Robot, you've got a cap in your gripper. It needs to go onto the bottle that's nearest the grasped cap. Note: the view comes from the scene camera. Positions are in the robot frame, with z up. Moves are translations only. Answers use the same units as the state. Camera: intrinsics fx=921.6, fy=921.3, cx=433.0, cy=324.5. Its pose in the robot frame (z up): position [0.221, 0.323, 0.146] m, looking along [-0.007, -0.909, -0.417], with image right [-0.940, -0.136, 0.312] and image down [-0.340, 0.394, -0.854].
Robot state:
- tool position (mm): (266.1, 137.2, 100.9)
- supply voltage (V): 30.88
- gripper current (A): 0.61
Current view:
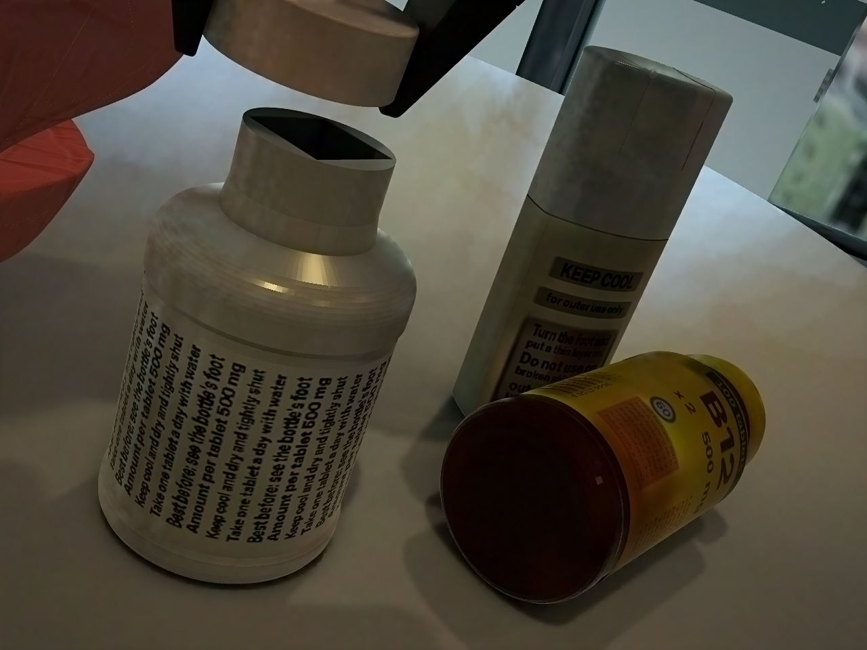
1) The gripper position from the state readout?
(266.1, 137.2, 100.9)
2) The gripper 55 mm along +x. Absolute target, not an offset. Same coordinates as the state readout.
(321.1, 137.2, 100.9)
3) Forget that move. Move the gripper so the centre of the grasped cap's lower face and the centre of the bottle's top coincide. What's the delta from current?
(-8.9, 5.6, -11.6)
